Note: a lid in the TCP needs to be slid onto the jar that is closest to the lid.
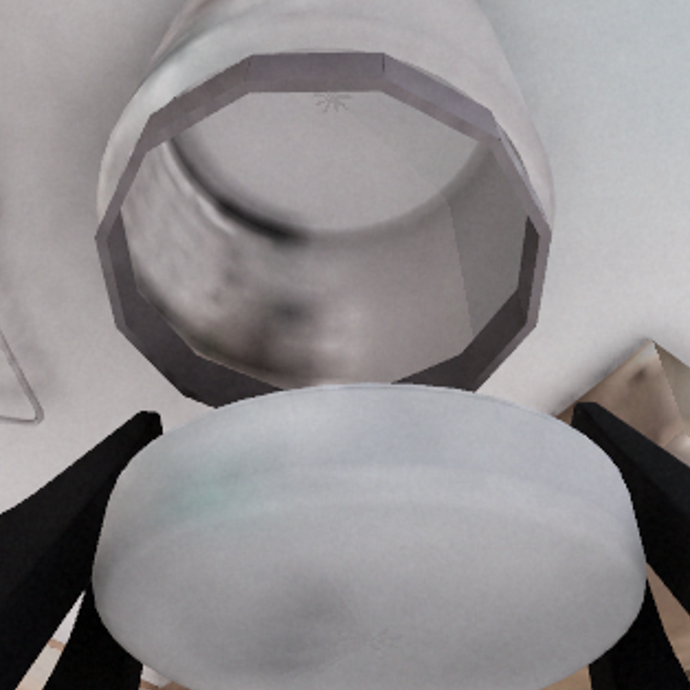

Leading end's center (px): (369, 557)
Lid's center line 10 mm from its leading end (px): (369, 633)
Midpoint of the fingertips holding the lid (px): (365, 446)
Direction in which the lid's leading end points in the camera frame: [0.02, -0.52, 0.86]
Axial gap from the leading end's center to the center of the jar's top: 22.9 mm
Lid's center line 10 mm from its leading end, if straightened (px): (370, 632)
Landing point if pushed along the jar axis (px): (367, 415)

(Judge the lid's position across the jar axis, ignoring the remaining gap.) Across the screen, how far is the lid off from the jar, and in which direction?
5.8 mm to the right

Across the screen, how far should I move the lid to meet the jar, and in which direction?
5.8 mm to the left

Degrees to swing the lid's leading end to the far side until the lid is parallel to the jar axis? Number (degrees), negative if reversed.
1

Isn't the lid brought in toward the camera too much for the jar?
No

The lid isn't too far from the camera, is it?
Yes, it is.

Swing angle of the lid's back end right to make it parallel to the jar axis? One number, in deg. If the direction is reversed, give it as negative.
0
